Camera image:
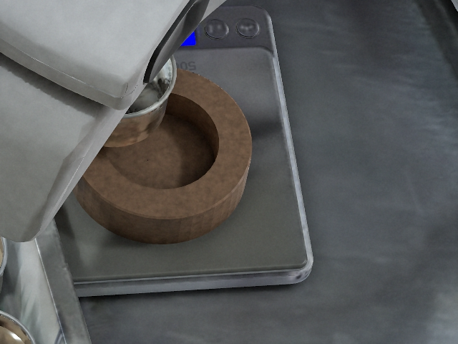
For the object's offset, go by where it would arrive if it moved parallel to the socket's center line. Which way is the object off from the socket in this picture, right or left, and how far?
Left, 19 mm
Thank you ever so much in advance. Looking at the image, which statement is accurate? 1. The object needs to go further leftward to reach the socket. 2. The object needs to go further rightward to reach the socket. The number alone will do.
2
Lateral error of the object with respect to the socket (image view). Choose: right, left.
Left
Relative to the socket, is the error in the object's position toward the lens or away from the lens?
Away from the lens
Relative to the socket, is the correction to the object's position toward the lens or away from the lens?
Toward the lens
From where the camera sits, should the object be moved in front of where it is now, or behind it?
in front
